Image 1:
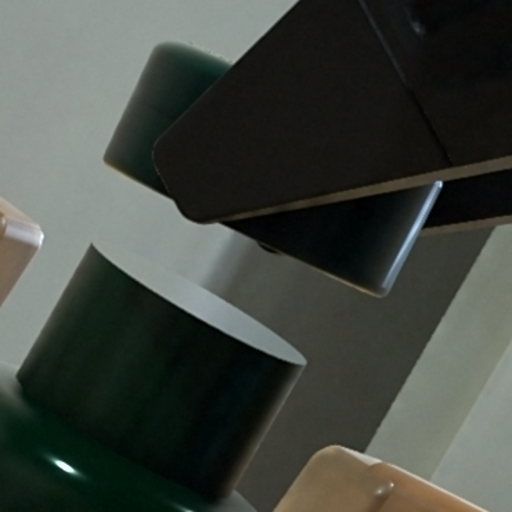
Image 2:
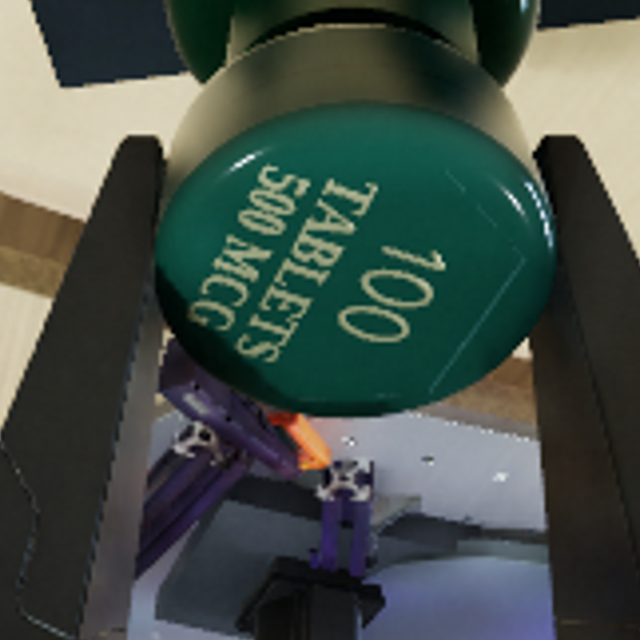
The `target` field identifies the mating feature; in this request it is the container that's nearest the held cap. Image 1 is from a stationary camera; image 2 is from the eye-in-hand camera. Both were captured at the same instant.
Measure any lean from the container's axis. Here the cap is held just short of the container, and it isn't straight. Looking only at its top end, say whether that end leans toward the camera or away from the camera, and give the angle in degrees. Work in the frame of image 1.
Away from the camera, 4°
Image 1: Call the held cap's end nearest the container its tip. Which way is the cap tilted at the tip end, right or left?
Right
